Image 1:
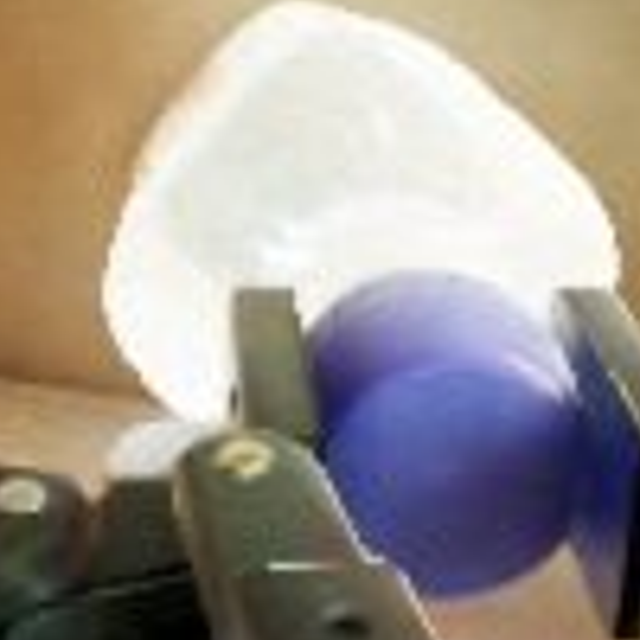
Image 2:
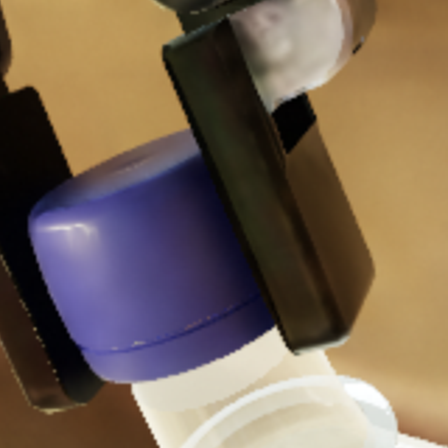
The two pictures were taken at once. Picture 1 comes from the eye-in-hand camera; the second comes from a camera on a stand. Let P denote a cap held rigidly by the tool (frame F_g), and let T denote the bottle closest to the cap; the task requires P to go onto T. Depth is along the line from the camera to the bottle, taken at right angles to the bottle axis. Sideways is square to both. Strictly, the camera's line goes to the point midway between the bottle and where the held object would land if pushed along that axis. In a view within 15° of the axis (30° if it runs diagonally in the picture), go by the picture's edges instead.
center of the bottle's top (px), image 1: (406, 368)
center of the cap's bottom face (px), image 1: (417, 388)
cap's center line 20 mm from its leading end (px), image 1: (446, 475)
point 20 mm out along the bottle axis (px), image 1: (433, 420)
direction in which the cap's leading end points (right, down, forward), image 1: [-0.01, -0.38, 0.92]
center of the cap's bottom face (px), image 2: (202, 324)
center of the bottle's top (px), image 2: (215, 348)
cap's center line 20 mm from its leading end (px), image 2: (138, 178)
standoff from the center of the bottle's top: 2.9 mm
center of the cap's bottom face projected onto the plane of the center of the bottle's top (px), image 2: (211, 342)
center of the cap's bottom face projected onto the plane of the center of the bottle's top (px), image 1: (414, 381)

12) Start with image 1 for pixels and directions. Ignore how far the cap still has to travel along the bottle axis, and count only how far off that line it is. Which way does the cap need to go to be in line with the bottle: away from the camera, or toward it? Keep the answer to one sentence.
It needs to go toward the camera.

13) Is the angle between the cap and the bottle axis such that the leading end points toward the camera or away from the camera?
toward

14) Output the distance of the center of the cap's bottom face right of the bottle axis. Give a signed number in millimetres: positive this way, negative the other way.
0.1
